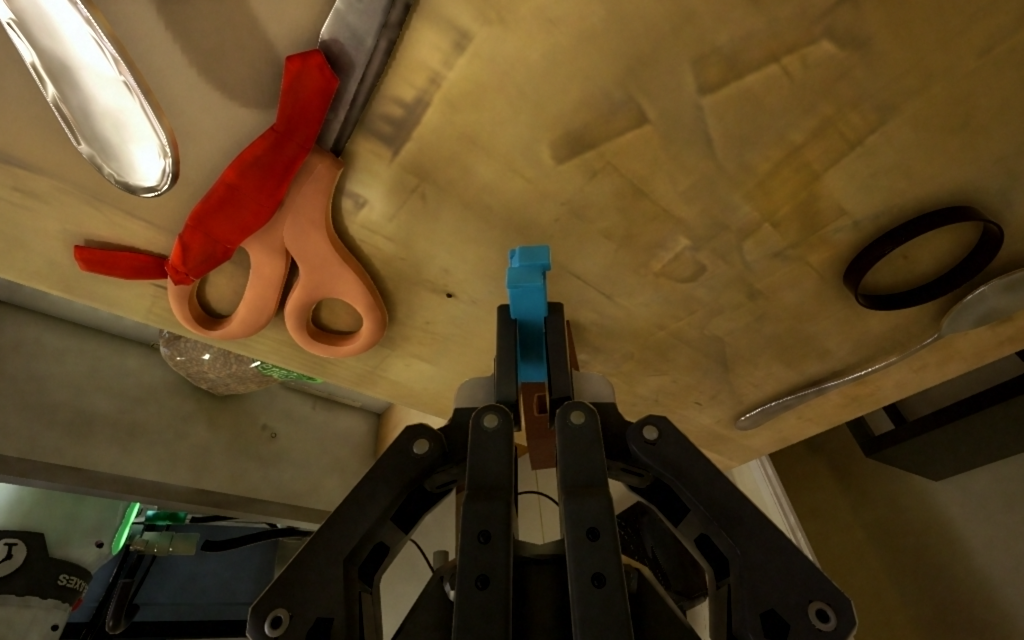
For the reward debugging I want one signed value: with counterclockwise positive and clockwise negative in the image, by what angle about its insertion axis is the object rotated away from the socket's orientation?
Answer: -6°
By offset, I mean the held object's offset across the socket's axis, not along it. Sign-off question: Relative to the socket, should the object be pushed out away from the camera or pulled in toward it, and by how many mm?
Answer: Out away from the camera, 3 mm
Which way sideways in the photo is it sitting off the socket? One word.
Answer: left
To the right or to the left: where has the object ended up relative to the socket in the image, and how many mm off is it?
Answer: To the left, 5 mm
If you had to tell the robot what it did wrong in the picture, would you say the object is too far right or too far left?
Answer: I'd say it's too far left.
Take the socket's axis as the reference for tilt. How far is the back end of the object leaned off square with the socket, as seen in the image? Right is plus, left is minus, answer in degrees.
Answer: 2°
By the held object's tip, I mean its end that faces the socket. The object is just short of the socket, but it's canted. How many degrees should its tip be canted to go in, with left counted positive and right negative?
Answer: -2°
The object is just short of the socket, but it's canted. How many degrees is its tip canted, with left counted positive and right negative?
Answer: +2°
